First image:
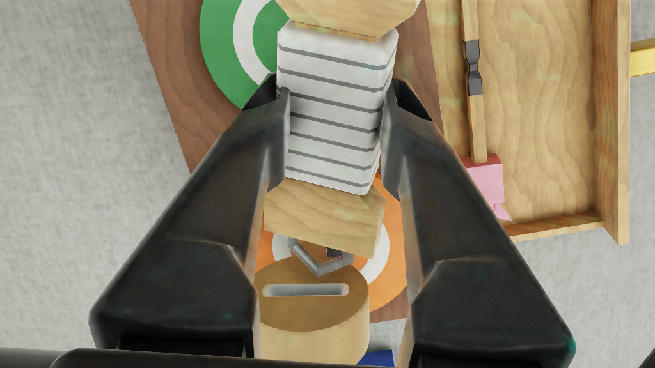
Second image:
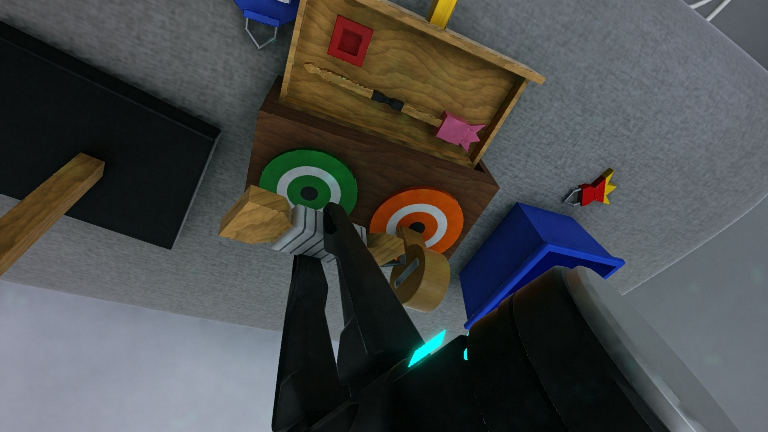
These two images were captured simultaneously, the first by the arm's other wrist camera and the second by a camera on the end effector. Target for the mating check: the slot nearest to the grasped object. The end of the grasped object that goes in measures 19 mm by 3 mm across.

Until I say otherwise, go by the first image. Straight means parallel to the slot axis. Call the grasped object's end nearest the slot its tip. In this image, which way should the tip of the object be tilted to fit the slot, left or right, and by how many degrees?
Right, 5 degrees
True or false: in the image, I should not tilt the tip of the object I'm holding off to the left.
True
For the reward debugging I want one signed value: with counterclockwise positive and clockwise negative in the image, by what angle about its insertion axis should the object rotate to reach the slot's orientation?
16°
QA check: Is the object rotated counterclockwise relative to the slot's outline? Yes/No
No
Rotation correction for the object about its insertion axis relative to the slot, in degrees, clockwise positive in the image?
-16
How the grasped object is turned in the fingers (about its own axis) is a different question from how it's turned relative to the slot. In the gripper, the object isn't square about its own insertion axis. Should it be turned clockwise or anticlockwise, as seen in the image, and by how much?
anticlockwise, 16°
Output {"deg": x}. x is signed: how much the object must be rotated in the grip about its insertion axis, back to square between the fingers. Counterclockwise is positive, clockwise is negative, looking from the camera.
{"deg": 16}
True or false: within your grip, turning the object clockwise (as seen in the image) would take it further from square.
True
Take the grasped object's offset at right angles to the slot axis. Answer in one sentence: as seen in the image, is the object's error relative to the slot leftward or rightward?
Its error is rightward.
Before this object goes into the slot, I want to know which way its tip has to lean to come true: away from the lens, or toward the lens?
Toward the lens
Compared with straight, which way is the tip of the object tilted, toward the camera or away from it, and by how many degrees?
Away from the camera, 13°
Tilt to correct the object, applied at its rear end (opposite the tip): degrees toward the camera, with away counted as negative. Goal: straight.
-13°
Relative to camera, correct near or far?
Near
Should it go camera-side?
Yes.
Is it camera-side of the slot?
No.
